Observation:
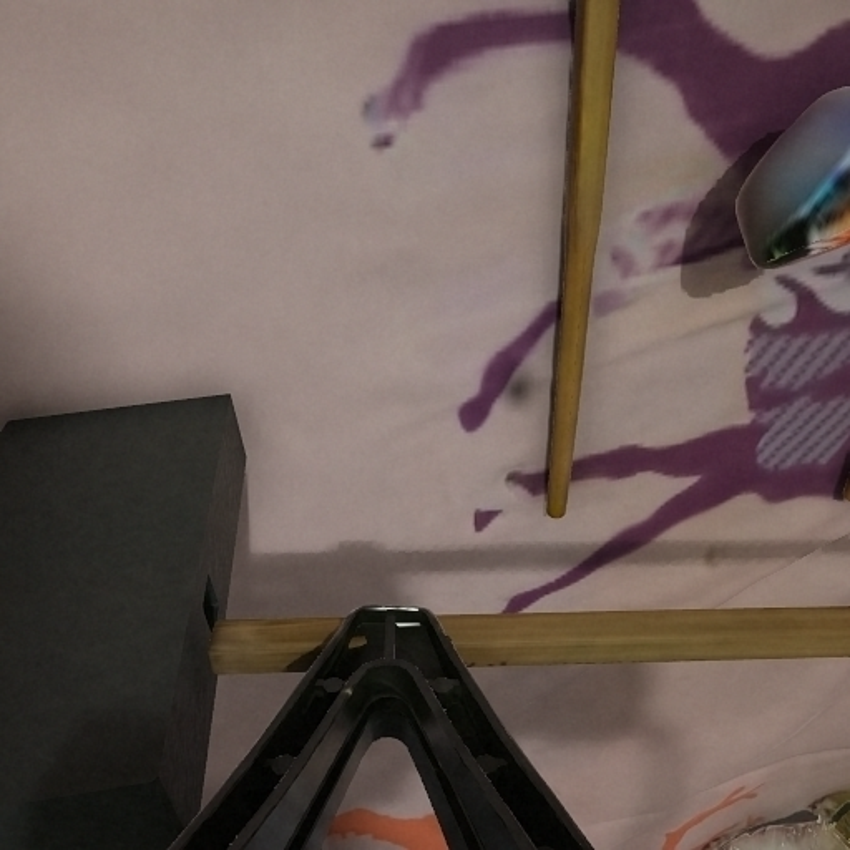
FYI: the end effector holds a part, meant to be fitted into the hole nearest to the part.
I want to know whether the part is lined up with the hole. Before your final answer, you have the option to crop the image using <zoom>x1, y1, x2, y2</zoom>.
<zoom>100, 530, 350, 780</zoom>
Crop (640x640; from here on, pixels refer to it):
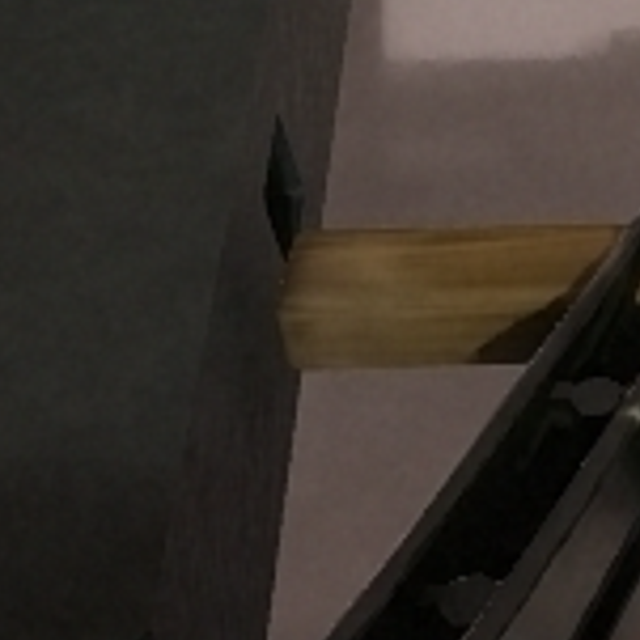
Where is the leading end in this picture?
(288, 300)
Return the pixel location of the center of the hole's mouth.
(284, 195)
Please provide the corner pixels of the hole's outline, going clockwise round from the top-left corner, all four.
(277, 108), (304, 192), (291, 284), (262, 199)
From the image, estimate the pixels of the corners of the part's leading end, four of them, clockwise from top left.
(292, 225), (305, 293), (285, 376), (270, 307)
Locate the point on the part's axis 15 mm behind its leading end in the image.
(526, 294)
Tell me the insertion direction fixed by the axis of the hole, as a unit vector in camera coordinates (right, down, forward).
[-0.99, 0.13, -0.08]
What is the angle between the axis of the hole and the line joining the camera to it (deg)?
76°
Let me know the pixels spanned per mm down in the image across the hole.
14.7
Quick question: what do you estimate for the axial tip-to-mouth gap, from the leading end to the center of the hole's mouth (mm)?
2.2 mm
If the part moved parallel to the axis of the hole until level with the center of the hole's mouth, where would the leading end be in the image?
(253, 305)
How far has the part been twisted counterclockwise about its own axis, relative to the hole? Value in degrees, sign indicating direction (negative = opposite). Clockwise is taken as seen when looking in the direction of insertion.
0
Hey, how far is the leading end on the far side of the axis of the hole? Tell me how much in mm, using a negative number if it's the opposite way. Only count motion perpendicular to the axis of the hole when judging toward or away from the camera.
-9.8
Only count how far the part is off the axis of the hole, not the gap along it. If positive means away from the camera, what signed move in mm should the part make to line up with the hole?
+9.8 mm
